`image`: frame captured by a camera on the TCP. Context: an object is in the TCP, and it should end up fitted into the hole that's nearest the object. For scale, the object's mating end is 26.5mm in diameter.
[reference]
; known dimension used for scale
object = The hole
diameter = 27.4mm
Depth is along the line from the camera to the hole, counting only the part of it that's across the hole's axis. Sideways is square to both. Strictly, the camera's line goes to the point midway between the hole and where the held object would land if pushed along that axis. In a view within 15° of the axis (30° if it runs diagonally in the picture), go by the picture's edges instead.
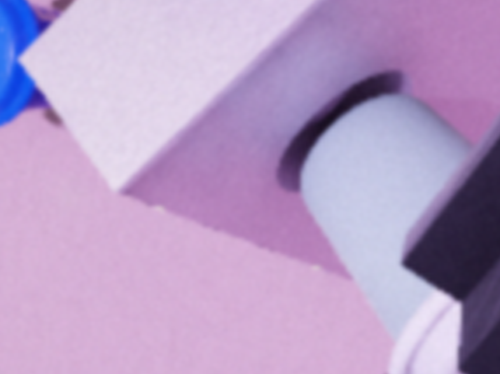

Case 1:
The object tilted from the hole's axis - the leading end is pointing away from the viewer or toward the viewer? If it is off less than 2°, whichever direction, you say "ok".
Away
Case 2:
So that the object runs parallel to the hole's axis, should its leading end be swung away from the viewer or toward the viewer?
Toward
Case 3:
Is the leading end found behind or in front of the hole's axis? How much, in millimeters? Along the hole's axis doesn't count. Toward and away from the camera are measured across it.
0.2 mm in front
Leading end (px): (360, 148)
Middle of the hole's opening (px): (345, 133)
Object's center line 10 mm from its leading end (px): (396, 189)
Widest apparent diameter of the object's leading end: 153 px
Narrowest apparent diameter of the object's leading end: 78 px
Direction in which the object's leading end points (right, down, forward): [-0.49, -0.67, 0.56]
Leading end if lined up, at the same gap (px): (359, 149)
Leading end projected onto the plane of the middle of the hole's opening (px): (346, 132)
